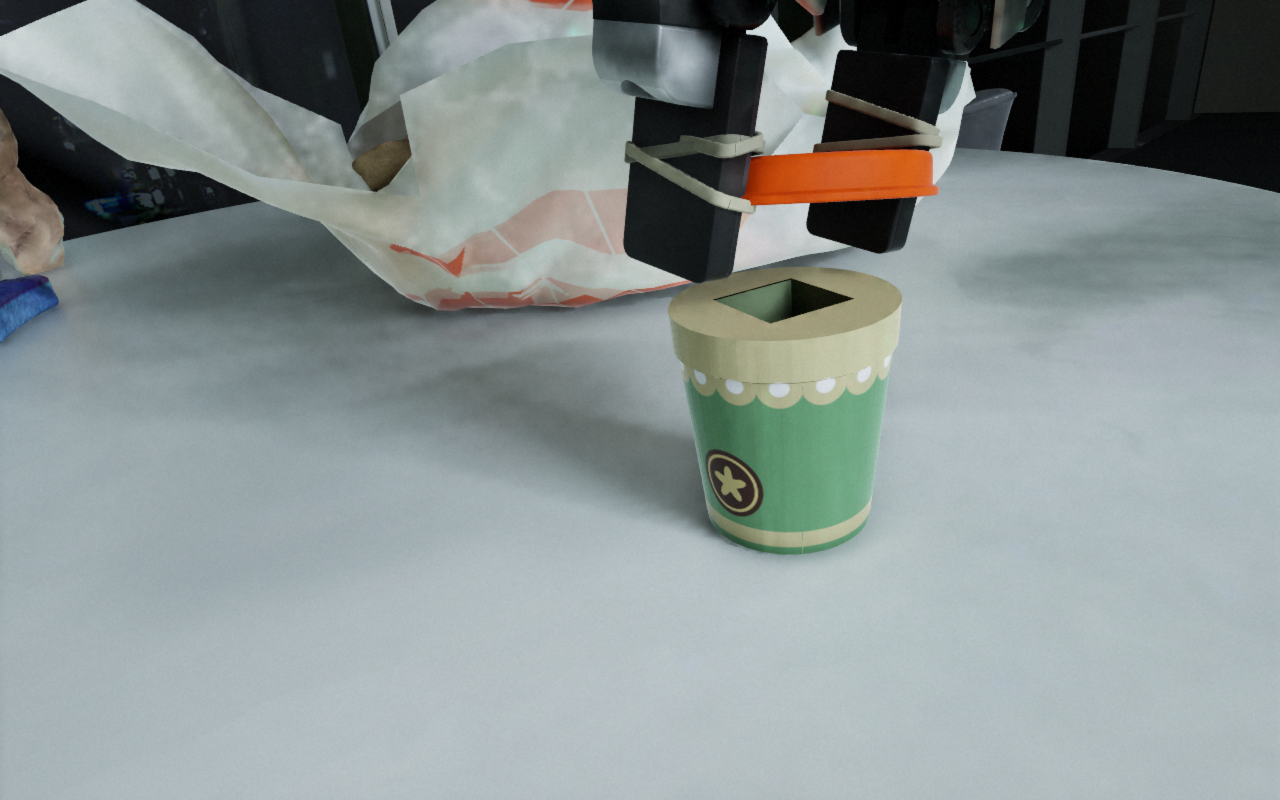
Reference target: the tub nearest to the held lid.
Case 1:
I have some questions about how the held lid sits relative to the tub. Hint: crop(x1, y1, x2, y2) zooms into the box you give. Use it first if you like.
crop(520, 0, 1050, 530)
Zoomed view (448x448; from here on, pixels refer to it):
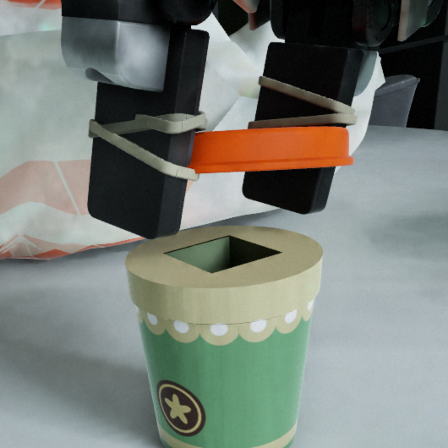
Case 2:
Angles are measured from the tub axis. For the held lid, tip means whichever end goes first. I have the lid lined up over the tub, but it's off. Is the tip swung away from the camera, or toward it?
Toward the camera.
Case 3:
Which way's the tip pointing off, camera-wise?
Toward the camera.
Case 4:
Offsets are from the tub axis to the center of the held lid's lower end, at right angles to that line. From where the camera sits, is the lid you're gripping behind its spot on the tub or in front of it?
In front
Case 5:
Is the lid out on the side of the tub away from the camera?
No
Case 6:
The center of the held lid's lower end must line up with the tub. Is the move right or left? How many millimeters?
2 mm left
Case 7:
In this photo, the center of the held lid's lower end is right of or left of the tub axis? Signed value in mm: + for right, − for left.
+2
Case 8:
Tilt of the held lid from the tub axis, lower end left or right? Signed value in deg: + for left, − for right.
+1
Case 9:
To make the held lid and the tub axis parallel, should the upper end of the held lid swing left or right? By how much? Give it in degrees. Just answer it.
1° left
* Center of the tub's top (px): (221, 252)
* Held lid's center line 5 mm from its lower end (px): (229, 147)
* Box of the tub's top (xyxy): [125, 225, 323, 288]
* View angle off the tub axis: 72°
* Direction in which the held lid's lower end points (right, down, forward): [0.05, 0.97, 0.26]
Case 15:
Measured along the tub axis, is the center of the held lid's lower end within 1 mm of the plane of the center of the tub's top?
No
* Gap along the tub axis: 20 mm
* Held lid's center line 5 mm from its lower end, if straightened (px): (229, 147)
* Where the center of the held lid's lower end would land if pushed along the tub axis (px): (231, 254)
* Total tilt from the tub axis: 11°
